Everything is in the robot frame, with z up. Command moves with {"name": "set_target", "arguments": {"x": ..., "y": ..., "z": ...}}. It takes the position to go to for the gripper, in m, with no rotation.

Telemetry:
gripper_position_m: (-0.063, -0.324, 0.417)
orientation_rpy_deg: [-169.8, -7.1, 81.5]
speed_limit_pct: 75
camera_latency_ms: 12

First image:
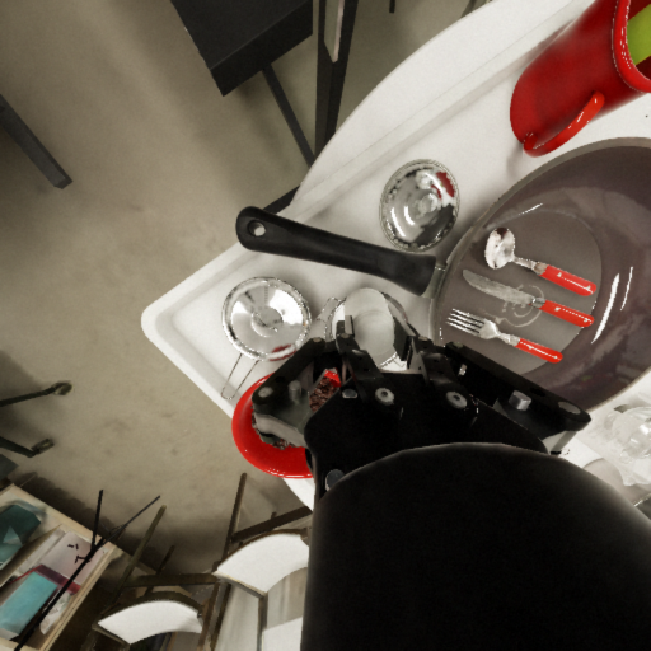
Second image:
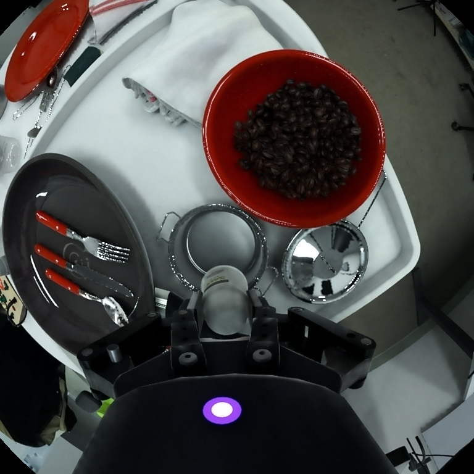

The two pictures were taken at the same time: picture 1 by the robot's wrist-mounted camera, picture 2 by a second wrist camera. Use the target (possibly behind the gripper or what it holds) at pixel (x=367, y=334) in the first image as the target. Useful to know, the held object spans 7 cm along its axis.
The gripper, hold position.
{"name": "set_target", "arguments": {"x": -0.063, "y": -0.324, "z": 0.417}}
